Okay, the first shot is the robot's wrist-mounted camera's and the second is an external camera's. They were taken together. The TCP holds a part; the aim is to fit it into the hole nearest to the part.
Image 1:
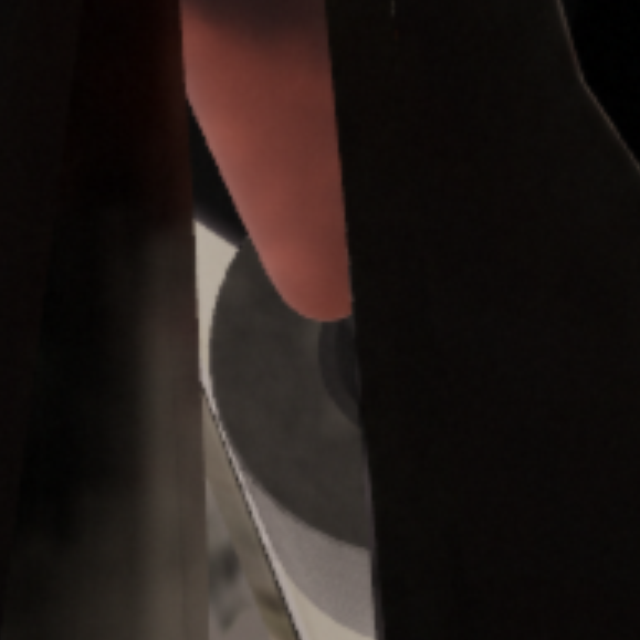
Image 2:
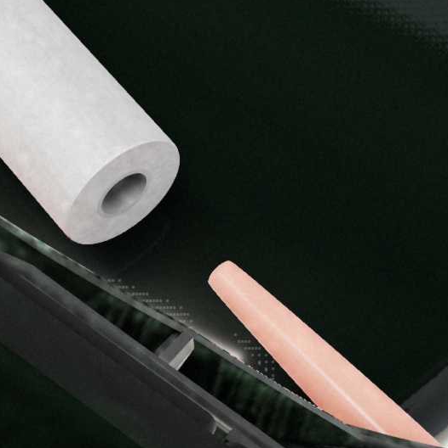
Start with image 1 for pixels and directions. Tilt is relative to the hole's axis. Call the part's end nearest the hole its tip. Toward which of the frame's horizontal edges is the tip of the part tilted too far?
Toward the bottom edge
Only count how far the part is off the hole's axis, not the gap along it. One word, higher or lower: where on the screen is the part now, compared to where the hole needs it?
lower
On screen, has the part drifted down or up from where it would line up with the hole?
Down
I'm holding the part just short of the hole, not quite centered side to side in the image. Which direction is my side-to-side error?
Leftward.
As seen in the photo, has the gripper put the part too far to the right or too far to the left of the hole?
It has put it too far to the left.
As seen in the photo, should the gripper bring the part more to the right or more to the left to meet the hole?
It should bring it more to the right.
